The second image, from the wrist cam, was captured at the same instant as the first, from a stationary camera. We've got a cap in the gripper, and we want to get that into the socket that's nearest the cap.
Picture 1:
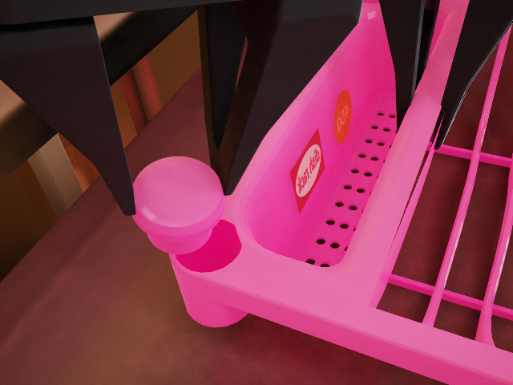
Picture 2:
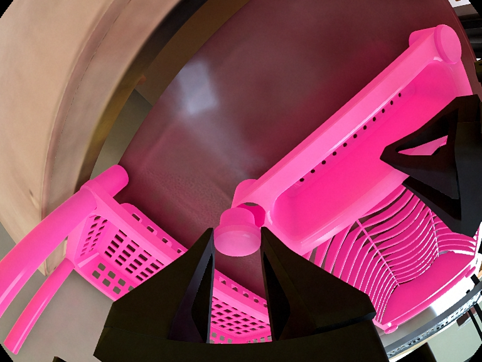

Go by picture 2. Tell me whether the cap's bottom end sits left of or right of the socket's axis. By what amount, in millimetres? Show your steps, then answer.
Leading end at (237, 219), socket at (249, 216)
Gap along the axis ≈ 9.0 mm
Pushed straight in, it lands at (238, 211)
Its miss has a component of 11.5 px left
Scale that way ≈ 1.45 px/mm
Offset = 11.5 / 1.45 = 7.9 mm
So: left, 7.9 mm
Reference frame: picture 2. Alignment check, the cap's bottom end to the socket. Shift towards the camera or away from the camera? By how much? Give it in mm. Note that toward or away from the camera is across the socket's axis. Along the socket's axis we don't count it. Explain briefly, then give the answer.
Picture 2: leading end at (237, 219), socket at (249, 216)
Picture 1: leading end at (179, 225), socket at (208, 244)
Let g be the gap along the axis, d the offset away from picture 2's camera, and s the offset to the right in picture 2
s ≈ -8.0 mm
In picture 2 it looks 2.5 mm out along the axis: 0.6 g + 0.8 d + 0.04 s = 2.5
In picture 1 it looks 8.3 mm out along the axis: 0.65 g - 0.76 d = 8.3
Solving: g = 9.0 mm, d = -3.2 mm
So: away, 3.2 mm
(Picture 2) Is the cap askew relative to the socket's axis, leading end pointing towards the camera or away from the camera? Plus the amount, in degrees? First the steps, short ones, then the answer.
Leading end at (237, 219)
20 mm back along its center line: (237, 244)
If it were straight, that would be at (233, 240)
The difference has a component of 4.4 px away from the camera
At about 1.22 px/mm, that's 4.4 / 1.22 = 3.6 mm
Its tail end leans asin(3.6 / 20) = 10° that way, so its leading end points towards the camera
So: towards, 10°
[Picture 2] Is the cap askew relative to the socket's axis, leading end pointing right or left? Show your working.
Leading end at (237, 219)
20 mm back along its center line: (237, 244)
If it were straight, that would be at (233, 240)
The difference has a component of 4.5 px right
At about 1.74 px/mm, that's 4.5 / 1.74 = 2.6 mm
Its tail end leans asin(2.6 / 20) = 7° that way, so its leading end points left
So: left
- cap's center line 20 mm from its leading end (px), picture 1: (177, 189)
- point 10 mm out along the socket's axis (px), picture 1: (204, 225)
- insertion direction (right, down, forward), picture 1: [0.09, 0.71, 0.70]
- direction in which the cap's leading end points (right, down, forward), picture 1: [-0.08, 0.60, 0.80]
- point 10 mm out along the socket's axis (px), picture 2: (248, 225)
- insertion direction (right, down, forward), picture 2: [0.09, -0.44, 0.89]
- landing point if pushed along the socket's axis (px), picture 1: (184, 243)
